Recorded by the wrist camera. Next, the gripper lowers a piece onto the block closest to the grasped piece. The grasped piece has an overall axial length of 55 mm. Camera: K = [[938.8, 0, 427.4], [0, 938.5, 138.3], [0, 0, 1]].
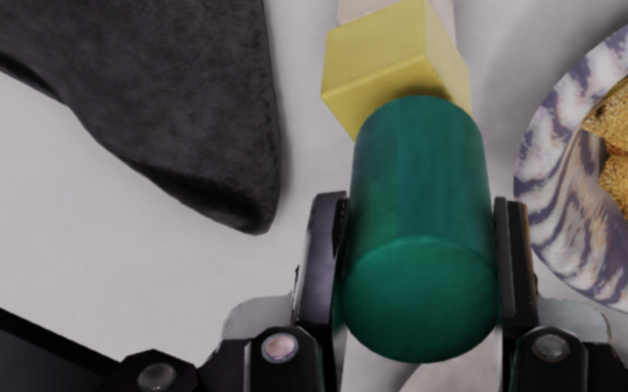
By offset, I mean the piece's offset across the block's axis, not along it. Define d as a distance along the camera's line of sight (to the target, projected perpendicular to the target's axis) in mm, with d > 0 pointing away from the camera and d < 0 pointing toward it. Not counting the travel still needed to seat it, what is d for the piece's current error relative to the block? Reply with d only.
-4.6
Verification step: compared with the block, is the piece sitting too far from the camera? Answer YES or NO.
NO
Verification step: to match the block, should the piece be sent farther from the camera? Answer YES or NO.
YES
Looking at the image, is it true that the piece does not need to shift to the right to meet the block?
Yes
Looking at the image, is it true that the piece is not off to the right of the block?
No
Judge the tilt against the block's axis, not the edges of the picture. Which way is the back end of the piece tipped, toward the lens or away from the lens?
Toward the lens
